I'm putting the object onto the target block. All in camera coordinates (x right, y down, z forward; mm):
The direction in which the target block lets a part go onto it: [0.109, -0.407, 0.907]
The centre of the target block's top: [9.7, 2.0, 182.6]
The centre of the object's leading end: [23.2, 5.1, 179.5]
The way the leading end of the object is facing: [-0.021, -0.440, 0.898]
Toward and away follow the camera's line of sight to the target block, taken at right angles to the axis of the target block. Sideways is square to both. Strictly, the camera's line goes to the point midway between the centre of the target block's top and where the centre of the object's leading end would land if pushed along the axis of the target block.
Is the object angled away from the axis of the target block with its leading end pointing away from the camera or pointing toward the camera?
Toward
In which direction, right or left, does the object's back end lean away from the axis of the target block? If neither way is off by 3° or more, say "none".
Right
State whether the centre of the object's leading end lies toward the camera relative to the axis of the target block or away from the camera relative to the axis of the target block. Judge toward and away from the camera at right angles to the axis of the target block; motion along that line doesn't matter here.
Away
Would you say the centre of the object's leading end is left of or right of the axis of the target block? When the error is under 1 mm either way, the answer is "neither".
Right
